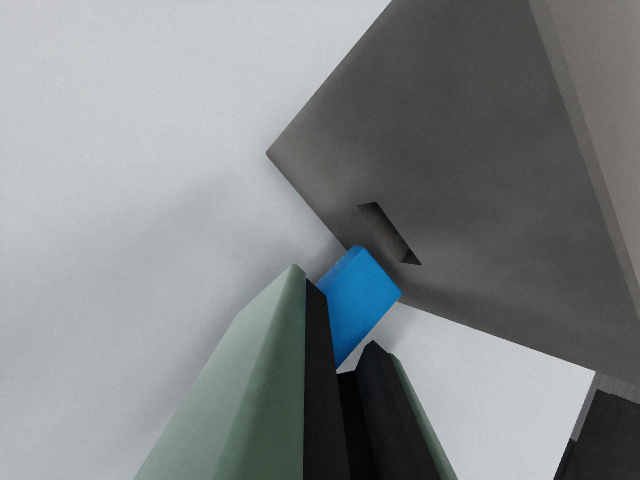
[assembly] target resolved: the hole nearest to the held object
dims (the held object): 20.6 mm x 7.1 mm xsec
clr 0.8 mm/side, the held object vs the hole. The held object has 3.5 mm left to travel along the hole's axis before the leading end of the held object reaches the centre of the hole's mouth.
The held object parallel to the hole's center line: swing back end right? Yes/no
yes

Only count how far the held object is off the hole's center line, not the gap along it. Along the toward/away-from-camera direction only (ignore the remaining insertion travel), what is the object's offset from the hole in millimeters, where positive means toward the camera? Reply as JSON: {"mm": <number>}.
{"mm": -14.7}

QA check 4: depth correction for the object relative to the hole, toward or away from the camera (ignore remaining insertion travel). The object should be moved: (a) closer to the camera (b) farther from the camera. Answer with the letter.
a

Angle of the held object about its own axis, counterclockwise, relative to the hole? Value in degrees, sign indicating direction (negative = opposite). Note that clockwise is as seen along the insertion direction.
2

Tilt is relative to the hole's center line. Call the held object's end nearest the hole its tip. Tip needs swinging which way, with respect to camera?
Away from the camera.

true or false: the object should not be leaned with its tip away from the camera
false

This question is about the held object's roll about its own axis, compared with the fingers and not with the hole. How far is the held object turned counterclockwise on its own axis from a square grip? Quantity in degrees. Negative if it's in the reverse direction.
-2

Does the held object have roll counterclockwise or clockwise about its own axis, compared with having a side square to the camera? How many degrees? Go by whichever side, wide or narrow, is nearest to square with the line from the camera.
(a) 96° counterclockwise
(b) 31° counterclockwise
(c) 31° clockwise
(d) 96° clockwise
c

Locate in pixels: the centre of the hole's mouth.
(388, 235)

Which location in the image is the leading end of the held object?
(378, 268)

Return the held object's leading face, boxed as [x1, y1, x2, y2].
[353, 243, 404, 293]

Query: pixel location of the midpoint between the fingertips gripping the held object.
(321, 346)

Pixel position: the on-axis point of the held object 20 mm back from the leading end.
(334, 316)

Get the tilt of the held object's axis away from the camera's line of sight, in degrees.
76°

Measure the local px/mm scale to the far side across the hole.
1.8

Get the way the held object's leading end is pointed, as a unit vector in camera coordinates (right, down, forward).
[0.69, -0.70, 0.17]

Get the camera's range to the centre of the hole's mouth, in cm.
6.8 cm

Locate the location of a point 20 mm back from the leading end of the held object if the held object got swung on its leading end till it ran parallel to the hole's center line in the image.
(338, 319)

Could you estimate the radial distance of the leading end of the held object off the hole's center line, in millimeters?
15.1 mm
